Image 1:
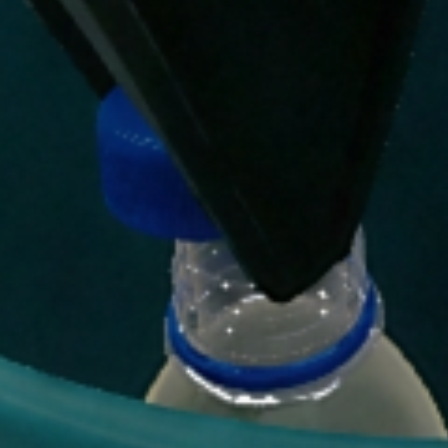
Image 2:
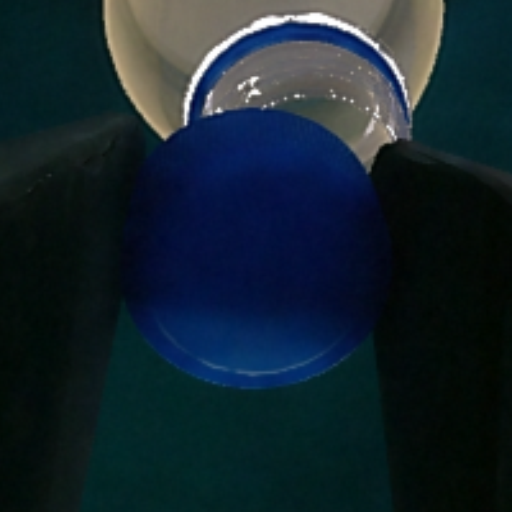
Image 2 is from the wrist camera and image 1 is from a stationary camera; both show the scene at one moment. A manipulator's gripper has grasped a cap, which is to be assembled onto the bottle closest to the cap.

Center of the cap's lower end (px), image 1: x=212, y=180
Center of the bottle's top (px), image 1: x=264, y=230
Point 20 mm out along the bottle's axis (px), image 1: x=247, y=101
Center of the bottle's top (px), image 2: x=310, y=177
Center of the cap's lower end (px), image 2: x=251, y=224
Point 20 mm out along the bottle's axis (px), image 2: x=332, y=274
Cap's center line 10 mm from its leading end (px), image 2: x=255, y=268
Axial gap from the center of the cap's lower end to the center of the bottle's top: 5.7 mm
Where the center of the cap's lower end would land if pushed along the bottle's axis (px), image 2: x=248, y=199
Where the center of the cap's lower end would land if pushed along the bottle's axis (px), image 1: x=217, y=215
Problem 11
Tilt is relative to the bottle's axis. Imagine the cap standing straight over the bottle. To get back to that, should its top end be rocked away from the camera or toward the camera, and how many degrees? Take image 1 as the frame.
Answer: Toward the camera, 3.1 degrees.
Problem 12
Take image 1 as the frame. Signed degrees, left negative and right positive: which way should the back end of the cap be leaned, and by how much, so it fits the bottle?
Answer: -3.7°
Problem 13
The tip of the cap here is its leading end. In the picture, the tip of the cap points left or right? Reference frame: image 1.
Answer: left
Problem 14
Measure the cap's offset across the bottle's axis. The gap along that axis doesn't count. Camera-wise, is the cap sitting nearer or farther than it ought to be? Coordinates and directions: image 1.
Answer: farther
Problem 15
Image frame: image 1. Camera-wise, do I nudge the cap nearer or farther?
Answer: nearer
